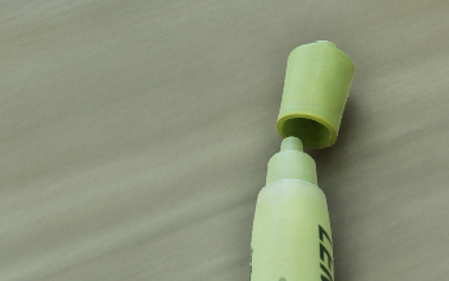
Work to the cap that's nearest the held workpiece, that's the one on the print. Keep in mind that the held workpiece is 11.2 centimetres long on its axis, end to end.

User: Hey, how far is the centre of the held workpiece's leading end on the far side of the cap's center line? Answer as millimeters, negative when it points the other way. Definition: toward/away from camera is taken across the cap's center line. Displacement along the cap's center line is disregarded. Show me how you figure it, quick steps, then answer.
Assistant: Leading end at (291, 137), cap at (306, 132)
Gap along the axis ≈ 0.7 mm
Pushed straight in, it lands at (292, 135)
Its miss has a component of 6.0 px farther from the camera
Scale that way ≈ 2.04 px/mm
Offset = 6.0 / 2.04 = 2.9 mm
Answer: +2.9
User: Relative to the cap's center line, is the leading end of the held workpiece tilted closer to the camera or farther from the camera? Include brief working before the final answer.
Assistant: If it were straight, the held workpiece would be seen about 59° from end-on
It's seen about 49° from end-on
Its back end leans 59 - 49 = 10° closer to the camera, so its leading end points farther from the camera
Answer: Farther
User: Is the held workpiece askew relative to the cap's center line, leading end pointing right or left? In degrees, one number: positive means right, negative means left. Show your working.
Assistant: Leading end at (291, 137)
30 mm back along its center line: (291, 241)
If it were straight, that would be at (264, 248)
The difference has a component of 24.0 px right
At about 4.5 px/mm, that's 24.0 / 4.5 = 5.3 mm
Its back end leans asin(5.3 / 30) = 10° that way, so its leading end points left
Answer: -10
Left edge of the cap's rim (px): (281, 126)
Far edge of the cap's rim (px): (303, 144)
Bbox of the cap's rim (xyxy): [281, 117, 331, 146]
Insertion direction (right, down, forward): [0.24, -0.75, 0.62]
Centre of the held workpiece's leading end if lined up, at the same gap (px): (305, 134)
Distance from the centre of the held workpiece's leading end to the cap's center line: 4.4 mm
